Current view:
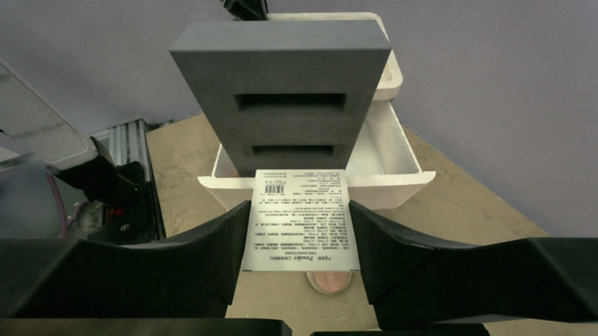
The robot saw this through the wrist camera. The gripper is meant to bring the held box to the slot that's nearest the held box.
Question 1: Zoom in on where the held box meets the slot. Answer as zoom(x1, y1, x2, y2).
zoom(200, 120, 400, 320)
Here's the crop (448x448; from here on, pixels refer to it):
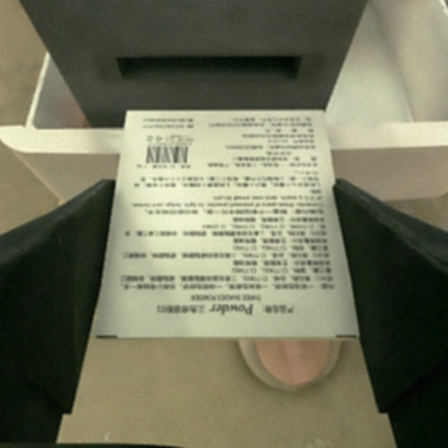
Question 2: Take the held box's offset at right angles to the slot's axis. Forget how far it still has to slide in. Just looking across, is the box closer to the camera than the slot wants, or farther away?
farther away
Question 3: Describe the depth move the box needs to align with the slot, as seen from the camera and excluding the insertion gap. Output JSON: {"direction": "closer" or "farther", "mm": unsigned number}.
{"direction": "closer", "mm": 2.1}
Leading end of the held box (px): (225, 119)
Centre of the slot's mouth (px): (209, 68)
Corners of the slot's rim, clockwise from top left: (115, 56), (302, 55), (296, 79), (123, 80)
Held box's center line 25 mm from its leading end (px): (225, 177)
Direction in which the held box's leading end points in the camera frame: [0.00, -0.85, 0.53]
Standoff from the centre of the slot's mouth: 24.6 mm
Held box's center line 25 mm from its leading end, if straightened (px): (225, 176)
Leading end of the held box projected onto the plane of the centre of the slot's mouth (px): (225, 71)
